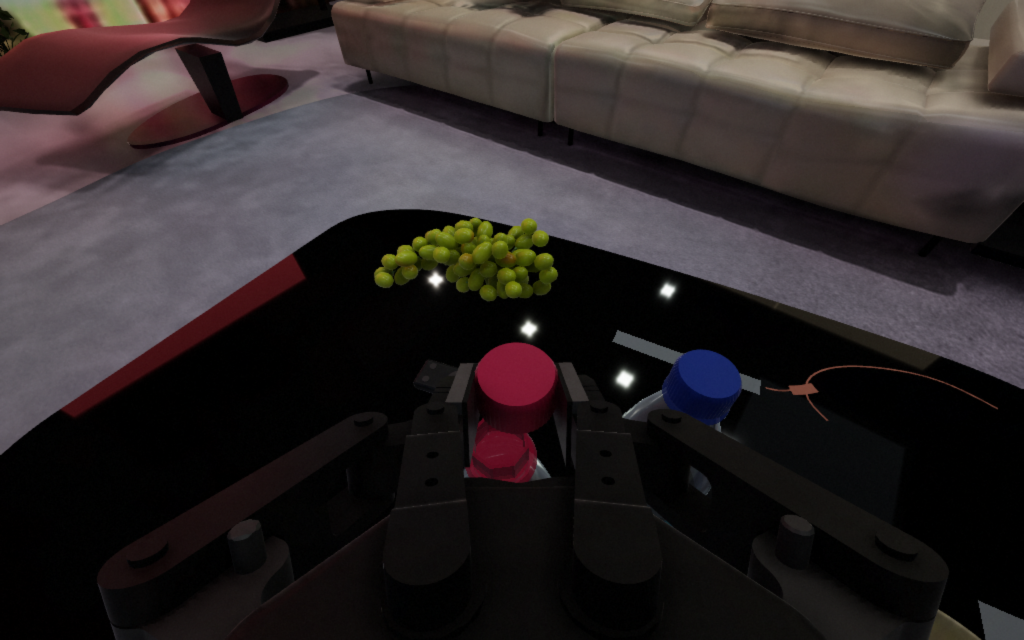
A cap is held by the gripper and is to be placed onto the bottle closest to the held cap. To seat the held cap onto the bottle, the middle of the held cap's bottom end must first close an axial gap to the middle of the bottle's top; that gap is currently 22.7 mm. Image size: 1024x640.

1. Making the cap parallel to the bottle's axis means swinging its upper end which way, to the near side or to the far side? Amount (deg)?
near side, 1.2 deg
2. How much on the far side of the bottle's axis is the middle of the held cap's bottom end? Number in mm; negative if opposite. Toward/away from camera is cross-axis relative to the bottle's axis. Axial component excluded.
5.5
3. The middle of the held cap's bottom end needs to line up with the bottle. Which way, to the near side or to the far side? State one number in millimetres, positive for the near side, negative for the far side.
5.5
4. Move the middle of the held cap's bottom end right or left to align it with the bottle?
left
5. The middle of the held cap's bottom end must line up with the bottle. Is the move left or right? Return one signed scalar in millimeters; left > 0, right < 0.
7.9
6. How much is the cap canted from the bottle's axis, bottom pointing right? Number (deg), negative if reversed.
-0.6
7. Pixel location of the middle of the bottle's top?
x=499, y=439
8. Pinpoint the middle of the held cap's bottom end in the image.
x=516, y=397
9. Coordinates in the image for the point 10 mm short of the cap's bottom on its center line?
x=516, y=382
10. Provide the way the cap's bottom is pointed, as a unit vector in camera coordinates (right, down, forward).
[0.01, 0.69, 0.73]
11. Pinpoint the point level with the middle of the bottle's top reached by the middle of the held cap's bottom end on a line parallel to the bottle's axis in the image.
x=517, y=425
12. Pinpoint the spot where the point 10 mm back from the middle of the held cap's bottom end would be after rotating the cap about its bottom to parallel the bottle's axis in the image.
x=516, y=382
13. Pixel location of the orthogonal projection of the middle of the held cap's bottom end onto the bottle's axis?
x=496, y=411
